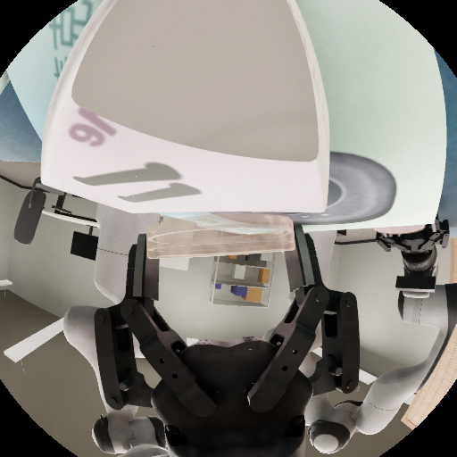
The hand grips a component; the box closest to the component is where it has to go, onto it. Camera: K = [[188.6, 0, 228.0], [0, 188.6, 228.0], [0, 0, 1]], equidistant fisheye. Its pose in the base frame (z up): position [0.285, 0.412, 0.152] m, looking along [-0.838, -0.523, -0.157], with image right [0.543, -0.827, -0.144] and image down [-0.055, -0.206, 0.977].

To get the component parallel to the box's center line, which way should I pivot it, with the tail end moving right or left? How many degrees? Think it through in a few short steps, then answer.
Leading end at (219, 229)
10 mm back along its center line: (220, 246)
If it were straight, that would be at (217, 246)
The difference has a component of 3.6 px right
At about 1.73 px/mm, that's 3.6 / 1.73 = 2.1 mm
Its tail end leans asin(2.1 / 10) = 12° that way, so its leading end points left
So: left, 12°

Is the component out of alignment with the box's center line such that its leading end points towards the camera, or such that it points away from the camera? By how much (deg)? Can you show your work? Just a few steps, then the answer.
If it were straight, the component would be seen about 82° from end-on
It's seen about 82° from end-on
Its tail end leans 82 - 82 = 0°
So: 0°

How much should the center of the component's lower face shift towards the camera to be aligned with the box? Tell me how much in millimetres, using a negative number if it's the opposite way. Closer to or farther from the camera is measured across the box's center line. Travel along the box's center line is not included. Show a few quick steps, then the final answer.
Leading end at (219, 229), box at (224, 197)
Gap along the axis ≈ 10.3 mm
Pushed straight on, it lands at (222, 212)
Its miss has a component of 15.2 px away from the camera
Scale that way ≈ 0.52 px/mm
Offset = 15.2 / 0.52 = 29.2 mm
So: +29.2

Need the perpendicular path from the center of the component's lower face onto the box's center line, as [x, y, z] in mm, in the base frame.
[25.4, 14.9, 0.0]

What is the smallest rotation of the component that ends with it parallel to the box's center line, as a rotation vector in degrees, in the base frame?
[-10, -6, 0]

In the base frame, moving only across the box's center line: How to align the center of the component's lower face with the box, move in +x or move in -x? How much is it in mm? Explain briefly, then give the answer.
Move right ≈ -0.5 mm, along [0.49, -0.87, 0.00]
Move away from the camera ≈ -29.4 mm, along [-0.87, -0.49, 0.00]
x: -0.5 × 0.49 + -29.4 × -0.87 = 25.3 mm
So: +x, 25.3 mm
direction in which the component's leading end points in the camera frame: [-0.06, -0.99, 0.14]
